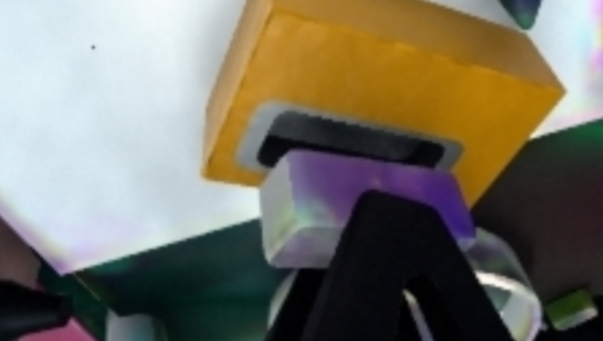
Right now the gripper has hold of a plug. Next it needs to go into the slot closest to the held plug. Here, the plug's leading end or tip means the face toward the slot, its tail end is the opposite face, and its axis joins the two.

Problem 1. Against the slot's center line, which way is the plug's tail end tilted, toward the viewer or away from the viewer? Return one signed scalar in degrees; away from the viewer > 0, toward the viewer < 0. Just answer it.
9
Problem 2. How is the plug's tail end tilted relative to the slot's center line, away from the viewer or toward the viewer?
away
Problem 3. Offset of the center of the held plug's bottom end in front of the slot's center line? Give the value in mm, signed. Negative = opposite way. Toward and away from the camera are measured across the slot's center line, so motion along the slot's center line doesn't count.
4.5
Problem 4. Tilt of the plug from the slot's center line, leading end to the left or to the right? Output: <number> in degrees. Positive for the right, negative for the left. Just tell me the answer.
-1
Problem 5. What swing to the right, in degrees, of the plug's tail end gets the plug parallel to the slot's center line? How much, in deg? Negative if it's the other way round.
-1
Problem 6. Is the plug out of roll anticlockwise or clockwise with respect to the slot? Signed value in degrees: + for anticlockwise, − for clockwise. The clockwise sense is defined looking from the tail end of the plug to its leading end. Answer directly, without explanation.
-4
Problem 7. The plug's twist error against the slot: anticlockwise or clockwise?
The twist error is clockwise.
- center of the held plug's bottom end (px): (360, 175)
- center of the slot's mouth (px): (354, 154)
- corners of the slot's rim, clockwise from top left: (279, 108), (450, 145), (415, 193), (252, 164)
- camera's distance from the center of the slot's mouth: 11.8 cm
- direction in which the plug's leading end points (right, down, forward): [-0.20, -0.73, 0.66]
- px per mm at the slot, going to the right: 4.8
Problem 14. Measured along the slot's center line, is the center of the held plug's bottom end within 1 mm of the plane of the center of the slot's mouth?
no
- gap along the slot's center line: 9.5 mm
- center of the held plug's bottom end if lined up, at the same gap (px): (362, 190)
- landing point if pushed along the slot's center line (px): (352, 140)
